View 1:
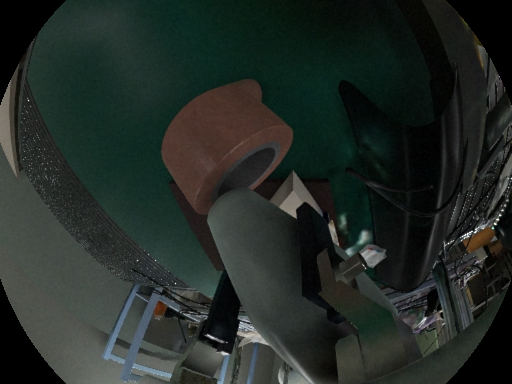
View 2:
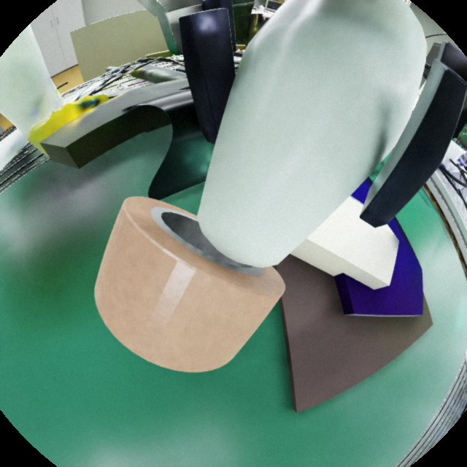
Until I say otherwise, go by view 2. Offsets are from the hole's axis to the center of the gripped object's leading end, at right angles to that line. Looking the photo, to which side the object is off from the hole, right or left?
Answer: Right

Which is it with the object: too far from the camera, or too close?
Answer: Too close to the camera, 20.2 mm.
